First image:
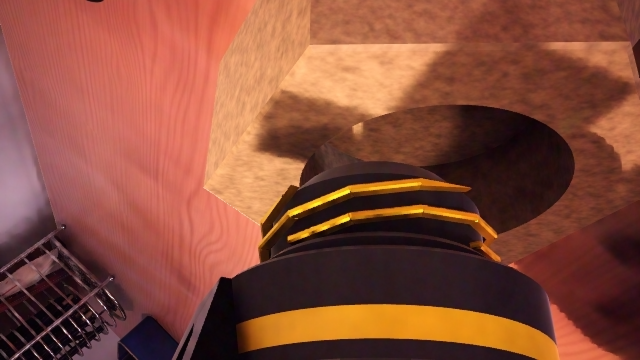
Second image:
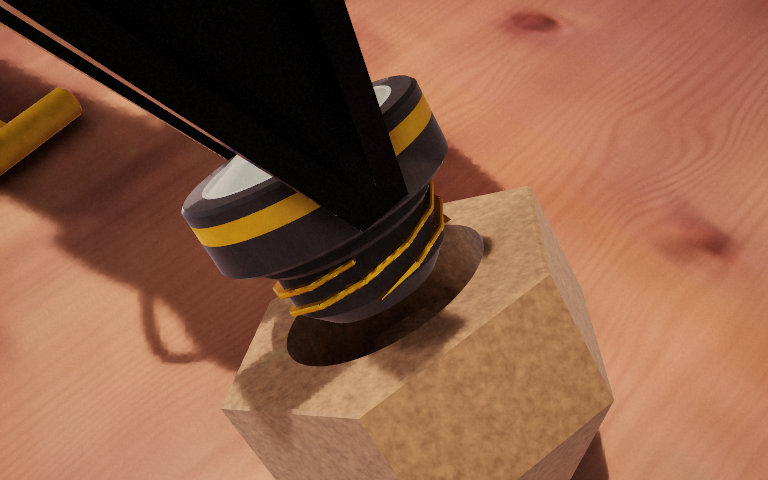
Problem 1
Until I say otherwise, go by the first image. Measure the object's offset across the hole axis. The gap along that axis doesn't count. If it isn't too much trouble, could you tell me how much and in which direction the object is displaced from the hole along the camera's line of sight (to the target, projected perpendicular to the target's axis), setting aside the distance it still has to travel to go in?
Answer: 11.3 mm toward the camera

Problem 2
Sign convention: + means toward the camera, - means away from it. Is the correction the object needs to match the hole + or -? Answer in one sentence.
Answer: The correction is -.

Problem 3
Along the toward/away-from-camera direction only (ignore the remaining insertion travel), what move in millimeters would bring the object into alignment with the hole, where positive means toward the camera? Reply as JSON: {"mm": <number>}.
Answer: {"mm": -11.3}

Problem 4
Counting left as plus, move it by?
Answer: -10.9 mm

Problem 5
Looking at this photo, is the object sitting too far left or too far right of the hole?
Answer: It's sitting too far left.
